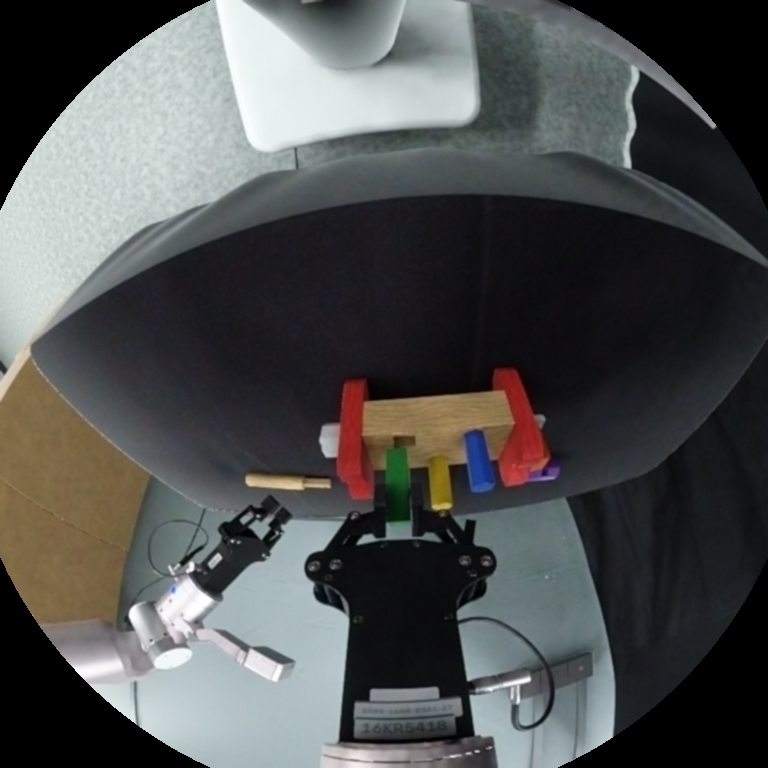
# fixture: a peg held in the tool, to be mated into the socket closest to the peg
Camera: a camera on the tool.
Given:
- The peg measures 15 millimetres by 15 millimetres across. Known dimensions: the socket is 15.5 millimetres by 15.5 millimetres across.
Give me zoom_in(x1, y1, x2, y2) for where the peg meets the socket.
zoom_in(330, 420, 440, 530)
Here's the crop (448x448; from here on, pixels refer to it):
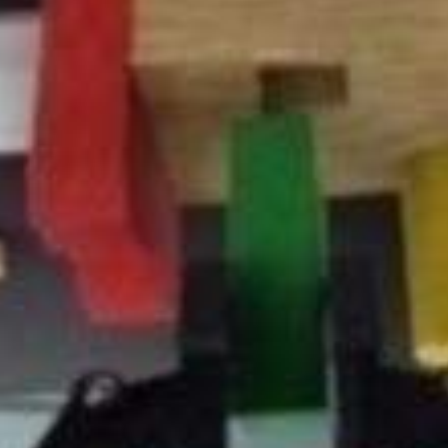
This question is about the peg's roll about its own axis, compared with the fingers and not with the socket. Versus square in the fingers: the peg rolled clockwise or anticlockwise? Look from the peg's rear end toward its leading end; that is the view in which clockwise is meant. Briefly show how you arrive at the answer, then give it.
Across its leading end, its midline runs from (233, 133) to (316, 125)
Square in the fingers, that would run from (232, 130) to (316, 128)
So it's rolled about 9° anticlockwise
Answer: anticlockwise
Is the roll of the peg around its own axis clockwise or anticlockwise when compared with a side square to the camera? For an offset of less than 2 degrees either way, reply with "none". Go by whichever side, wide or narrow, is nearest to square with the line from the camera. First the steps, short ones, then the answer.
Across its leading end, its midline runs from (233, 133) to (316, 125)
Square to the camera, that would run from (232, 131) to (316, 128)
So it's rolled about 8° anticlockwise
Answer: anticlockwise
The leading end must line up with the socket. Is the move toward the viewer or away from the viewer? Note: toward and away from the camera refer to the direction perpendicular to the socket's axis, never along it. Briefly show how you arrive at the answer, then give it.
Leading end at (274, 129), socket at (304, 89)
Gap along the axis ≈ 4.3 mm
Pushed straight in, it lands at (274, 108)
Its miss has a component of 18.3 px away from the viewer
Scale that way ≈ 2.73 px/mm
Offset = 18.3 / 2.73 = 6.7 mm
Answer: toward
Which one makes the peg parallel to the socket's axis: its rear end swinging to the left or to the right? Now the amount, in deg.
0 degrees
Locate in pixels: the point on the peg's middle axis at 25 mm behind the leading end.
(279, 260)
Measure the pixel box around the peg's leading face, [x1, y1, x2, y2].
[225, 106, 321, 151]
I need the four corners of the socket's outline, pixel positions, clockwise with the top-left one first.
(256, 69), (348, 63), (350, 106), (264, 112)
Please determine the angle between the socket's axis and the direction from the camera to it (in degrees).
60
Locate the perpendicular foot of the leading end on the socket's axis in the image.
(306, 110)
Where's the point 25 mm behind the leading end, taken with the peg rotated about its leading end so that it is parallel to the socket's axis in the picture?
(279, 259)
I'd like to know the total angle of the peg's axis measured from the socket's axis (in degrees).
1
